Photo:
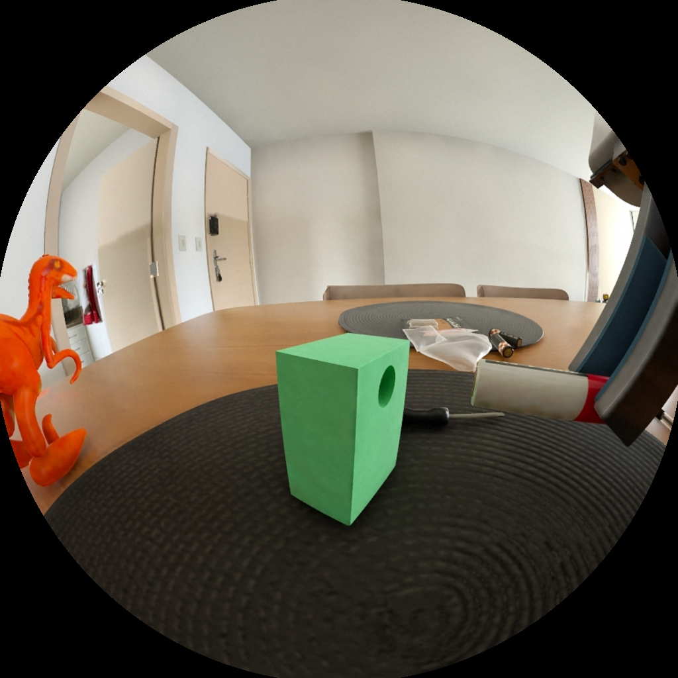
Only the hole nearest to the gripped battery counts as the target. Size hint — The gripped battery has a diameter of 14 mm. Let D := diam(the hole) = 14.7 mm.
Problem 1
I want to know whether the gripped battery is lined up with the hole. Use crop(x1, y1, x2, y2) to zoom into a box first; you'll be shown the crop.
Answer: crop(330, 210, 660, 540)
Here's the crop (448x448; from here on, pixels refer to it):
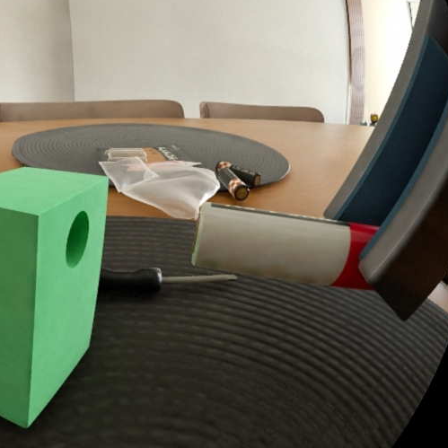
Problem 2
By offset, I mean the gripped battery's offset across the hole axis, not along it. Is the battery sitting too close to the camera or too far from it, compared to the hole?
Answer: Too close
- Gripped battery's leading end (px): (195, 232)
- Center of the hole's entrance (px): (78, 239)
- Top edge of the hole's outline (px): (84, 210)
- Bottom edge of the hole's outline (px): (71, 268)
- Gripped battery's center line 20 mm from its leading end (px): (279, 245)
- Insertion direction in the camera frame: [-0.83, -0.11, 0.55]
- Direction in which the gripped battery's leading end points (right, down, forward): [-0.83, -0.12, 0.54]
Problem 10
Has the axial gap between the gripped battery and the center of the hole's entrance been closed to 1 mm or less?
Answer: No
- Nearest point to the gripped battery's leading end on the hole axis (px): (190, 261)
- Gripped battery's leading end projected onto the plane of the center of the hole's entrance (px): (79, 213)
